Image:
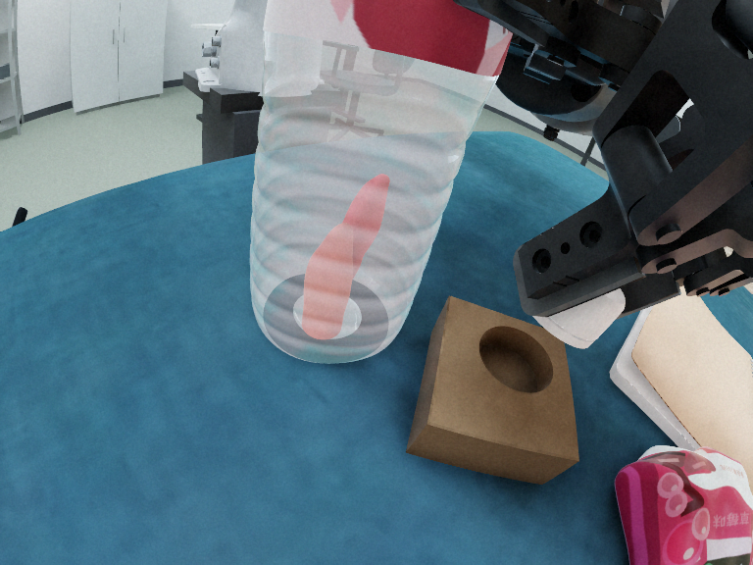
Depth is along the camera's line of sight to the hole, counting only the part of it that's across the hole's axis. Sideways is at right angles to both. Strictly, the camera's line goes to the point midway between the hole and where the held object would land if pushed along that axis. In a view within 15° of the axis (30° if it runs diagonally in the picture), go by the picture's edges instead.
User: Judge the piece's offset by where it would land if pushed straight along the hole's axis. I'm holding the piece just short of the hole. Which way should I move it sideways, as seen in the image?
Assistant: Left.
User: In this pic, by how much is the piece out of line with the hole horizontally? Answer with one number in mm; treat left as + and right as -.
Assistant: -1.7 mm
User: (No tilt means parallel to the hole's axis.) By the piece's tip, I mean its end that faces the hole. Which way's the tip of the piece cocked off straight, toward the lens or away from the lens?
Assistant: Toward
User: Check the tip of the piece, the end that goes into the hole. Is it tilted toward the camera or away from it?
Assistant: Toward the camera
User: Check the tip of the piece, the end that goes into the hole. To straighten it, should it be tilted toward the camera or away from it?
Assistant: Away from it
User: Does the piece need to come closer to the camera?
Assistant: No.
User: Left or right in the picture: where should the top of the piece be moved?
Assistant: Left
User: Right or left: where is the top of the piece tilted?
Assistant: right
